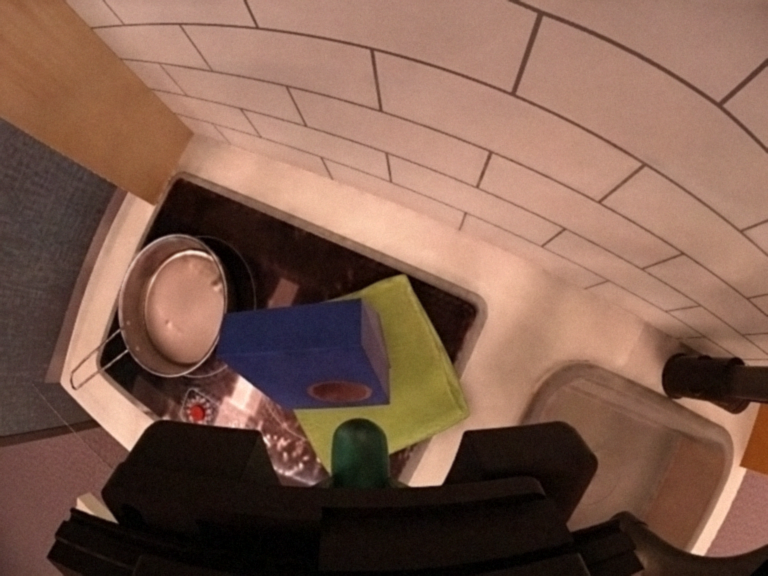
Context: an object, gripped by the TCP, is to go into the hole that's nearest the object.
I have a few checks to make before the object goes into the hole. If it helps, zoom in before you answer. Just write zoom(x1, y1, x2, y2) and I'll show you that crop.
zoom(250, 310, 440, 500)
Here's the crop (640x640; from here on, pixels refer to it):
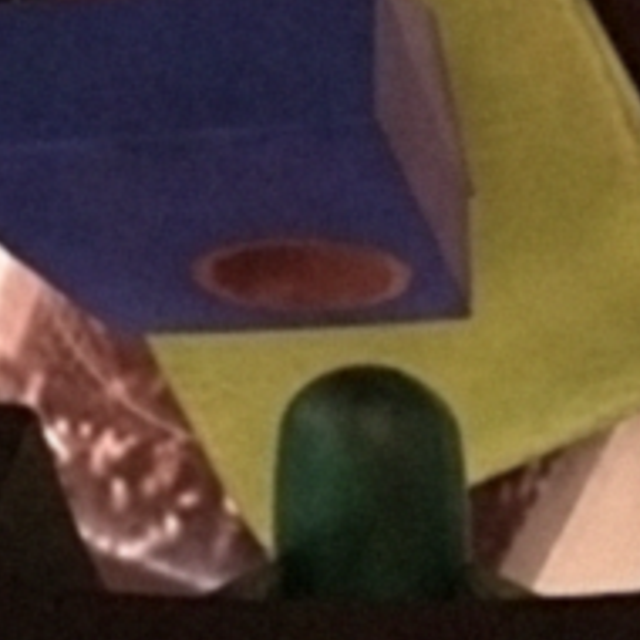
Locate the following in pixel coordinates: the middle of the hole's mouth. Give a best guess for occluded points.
(301, 278)
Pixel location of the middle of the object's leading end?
(367, 366)
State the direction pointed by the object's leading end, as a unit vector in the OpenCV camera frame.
[-0.02, -0.81, 0.59]
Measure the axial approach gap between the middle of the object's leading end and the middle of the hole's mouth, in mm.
14.3 mm
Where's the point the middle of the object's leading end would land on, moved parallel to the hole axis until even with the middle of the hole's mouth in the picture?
(367, 272)
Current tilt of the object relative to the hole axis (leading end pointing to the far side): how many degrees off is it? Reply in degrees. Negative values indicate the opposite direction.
1
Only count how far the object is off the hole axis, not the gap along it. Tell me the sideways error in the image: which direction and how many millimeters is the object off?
Right, 9.5 mm
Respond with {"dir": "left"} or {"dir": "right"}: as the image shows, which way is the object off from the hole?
{"dir": "right"}
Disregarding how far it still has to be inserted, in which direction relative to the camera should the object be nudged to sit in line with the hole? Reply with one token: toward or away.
away
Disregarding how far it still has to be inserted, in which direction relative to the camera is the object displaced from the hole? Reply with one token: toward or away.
toward
